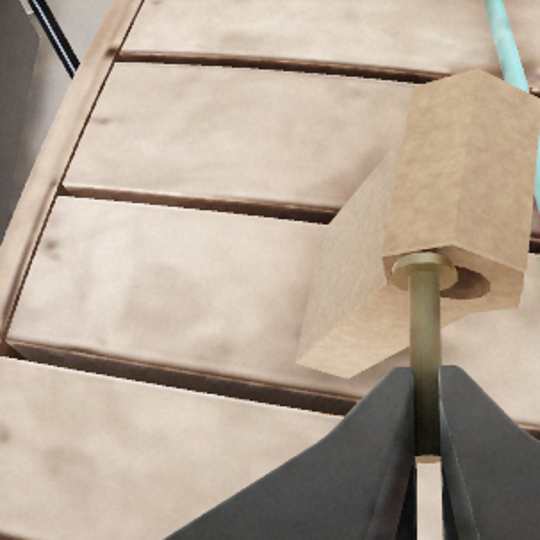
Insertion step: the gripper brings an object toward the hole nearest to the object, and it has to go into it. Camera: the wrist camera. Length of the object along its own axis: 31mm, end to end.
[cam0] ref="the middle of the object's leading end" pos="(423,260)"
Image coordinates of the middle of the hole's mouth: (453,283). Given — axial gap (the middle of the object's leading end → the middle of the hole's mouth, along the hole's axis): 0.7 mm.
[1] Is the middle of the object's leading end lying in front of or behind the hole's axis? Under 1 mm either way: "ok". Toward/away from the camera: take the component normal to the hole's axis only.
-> In front
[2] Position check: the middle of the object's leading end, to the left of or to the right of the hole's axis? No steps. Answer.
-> Left
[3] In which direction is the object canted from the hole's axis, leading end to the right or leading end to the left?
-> Left
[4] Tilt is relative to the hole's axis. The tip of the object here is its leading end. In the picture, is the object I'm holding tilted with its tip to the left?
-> Yes
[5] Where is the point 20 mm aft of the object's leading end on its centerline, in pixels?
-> (426,384)
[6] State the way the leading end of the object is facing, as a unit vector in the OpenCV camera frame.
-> [-0.02, -0.93, 0.36]
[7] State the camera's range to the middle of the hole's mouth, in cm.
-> 12.9 cm
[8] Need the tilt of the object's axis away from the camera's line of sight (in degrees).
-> 62
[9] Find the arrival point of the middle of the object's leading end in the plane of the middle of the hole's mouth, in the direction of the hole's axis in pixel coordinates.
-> (424,257)
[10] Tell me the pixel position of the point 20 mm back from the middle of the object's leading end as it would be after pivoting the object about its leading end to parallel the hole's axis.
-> (403,384)
